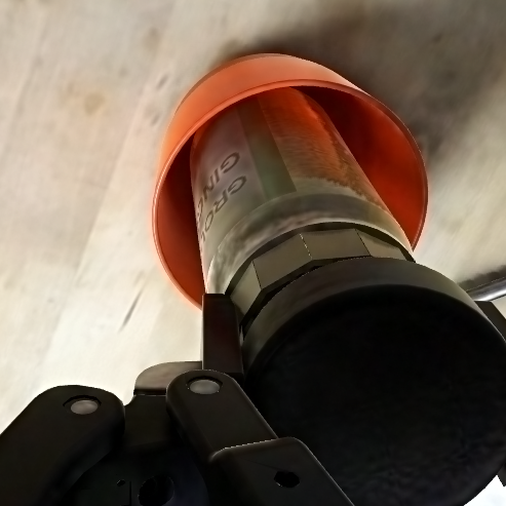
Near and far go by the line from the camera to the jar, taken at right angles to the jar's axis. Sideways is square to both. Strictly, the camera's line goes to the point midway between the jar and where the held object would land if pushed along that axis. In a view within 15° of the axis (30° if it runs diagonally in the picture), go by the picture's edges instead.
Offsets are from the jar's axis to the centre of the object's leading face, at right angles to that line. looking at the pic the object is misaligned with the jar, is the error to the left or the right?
to the right
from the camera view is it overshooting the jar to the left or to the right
to the right
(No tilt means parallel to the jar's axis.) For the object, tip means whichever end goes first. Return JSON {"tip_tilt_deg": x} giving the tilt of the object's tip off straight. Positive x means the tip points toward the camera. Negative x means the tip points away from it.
{"tip_tilt_deg": -11}
